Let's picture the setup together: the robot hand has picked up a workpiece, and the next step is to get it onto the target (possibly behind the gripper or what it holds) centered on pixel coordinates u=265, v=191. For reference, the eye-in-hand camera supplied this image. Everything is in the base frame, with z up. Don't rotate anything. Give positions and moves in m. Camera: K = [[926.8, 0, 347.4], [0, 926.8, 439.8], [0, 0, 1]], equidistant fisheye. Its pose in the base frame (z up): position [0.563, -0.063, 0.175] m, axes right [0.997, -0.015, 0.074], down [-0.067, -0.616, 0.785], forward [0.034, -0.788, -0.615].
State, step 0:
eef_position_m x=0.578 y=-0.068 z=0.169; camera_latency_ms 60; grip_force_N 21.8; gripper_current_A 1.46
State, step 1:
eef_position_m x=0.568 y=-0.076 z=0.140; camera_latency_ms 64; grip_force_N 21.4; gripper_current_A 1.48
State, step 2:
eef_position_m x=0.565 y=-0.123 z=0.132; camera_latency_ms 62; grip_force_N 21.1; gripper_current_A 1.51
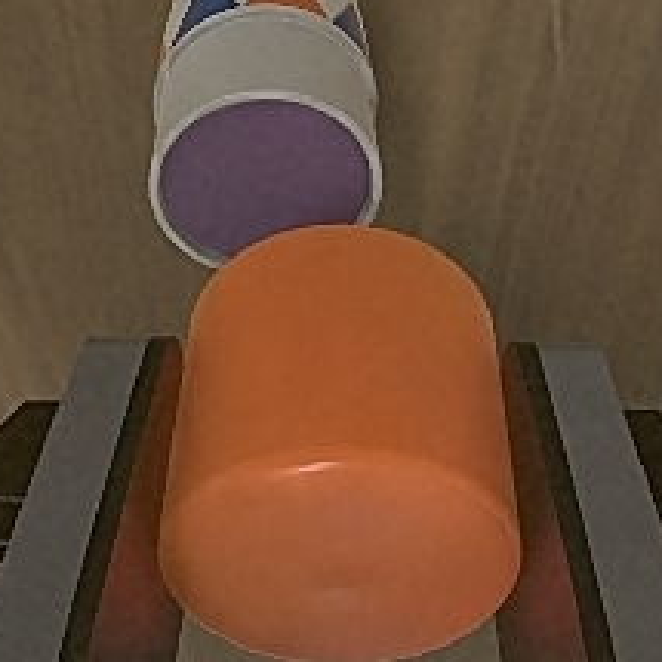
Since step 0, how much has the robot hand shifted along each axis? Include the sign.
x=-0.013 y=-0.055 z=-0.037
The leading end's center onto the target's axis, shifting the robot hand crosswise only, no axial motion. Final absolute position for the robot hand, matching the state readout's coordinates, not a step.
x=0.559 y=-0.122 z=0.132
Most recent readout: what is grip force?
21.1 N
